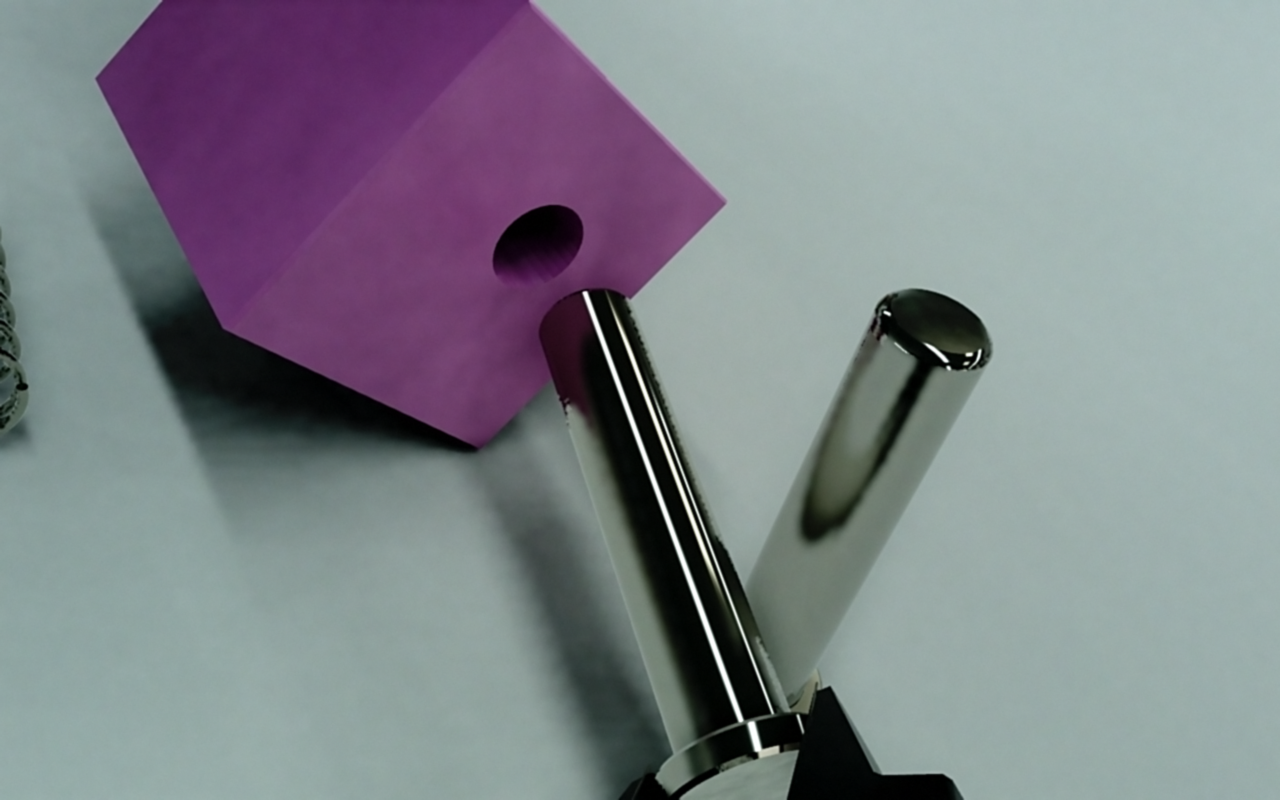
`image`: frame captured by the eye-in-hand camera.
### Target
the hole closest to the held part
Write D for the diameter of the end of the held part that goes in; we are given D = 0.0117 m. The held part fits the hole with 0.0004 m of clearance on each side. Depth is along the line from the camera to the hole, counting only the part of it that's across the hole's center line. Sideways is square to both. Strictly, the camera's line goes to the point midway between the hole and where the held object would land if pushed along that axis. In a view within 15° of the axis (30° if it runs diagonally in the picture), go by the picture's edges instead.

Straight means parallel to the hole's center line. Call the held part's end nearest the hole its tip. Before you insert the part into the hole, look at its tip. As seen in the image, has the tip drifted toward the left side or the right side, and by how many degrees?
The right side, 14 degrees

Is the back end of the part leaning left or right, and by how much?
Left, 14°

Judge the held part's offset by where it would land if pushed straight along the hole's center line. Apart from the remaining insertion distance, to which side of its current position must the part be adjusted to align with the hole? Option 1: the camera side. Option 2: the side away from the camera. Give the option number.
1

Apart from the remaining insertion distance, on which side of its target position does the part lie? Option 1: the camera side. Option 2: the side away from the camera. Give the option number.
2
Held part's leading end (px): (584,316)
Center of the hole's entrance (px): (538,247)
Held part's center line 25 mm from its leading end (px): (646,490)
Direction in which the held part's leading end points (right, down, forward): [-0.29, -0.78, 0.56]
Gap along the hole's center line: 11.0 mm
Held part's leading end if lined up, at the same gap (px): (582,303)
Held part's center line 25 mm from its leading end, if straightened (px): (697,461)
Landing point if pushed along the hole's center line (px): (541,261)
